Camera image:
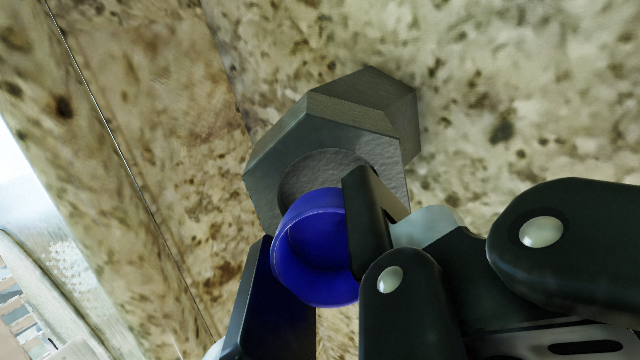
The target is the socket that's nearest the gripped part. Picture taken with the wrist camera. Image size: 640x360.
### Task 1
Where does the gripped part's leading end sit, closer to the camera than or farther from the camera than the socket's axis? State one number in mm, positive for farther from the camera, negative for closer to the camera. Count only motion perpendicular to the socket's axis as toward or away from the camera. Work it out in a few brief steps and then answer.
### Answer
Leading end at x=331, y=229, socket at x=329, y=197
Gap along the axis ≈ 17.6 mm
Pushed straight in, it lands at x=329, y=198
Its miss has a component of 0.4 px farther from the camera
Scale that way ≈ 2.59 px/mm
Offset = 0.4 / 2.59 = 0.2 mm
Answer: 0.2
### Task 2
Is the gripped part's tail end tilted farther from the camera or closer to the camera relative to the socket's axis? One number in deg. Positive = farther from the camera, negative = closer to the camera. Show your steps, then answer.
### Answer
If it were straight, the gripped part would be seen about 36° from end-on
It's seen about 32° from end-on
Its tail end leans 36 - 32 = 4° closer to the camera, so its leading end points farther from the camera
Answer: -4
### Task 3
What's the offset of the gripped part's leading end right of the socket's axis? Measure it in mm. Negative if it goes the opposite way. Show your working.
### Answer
Leading end at x=331, y=229, socket at x=329, y=197
Gap along the axis ≈ 17.6 mm
Pushed straight in, it lands at x=329, y=198
Its miss has a component of 0.7 px left
Scale that way ≈ 3.01 px/mm
Offset = 0.7 / 3.01 = 0.2 mm
Answer: -0.2
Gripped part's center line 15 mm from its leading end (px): x=330, y=262
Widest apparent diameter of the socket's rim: 105 px
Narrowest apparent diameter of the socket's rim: 92 px
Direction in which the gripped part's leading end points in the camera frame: [0.05, -0.40, 0.92]
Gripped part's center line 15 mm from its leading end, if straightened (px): x=333, y=265
